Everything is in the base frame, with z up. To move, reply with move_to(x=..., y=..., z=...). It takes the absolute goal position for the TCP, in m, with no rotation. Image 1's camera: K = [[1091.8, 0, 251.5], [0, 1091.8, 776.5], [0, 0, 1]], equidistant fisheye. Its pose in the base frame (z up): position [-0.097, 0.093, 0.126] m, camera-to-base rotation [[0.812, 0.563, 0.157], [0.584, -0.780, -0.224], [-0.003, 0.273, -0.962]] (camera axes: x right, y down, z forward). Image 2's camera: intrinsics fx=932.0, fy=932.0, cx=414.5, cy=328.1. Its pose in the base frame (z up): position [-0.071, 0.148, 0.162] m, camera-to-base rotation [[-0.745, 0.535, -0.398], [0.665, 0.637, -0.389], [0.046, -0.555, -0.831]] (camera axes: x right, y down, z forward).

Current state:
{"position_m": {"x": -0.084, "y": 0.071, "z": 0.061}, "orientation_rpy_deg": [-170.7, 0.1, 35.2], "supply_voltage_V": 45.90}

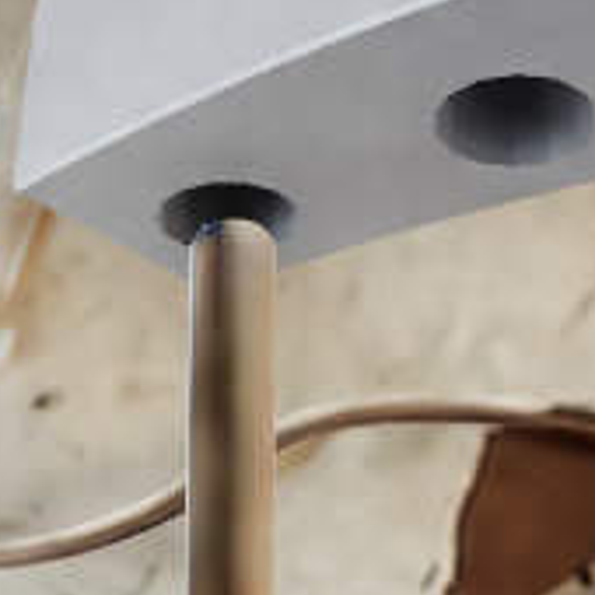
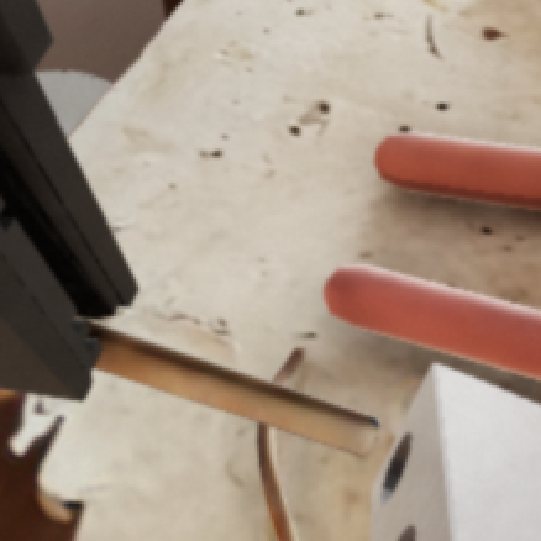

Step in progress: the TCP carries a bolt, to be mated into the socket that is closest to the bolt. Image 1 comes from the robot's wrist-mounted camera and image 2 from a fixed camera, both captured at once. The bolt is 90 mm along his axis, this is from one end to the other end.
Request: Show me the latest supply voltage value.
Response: 45.90 V

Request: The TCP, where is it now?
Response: {"x": -0.084, "y": 0.071, "z": 0.061}
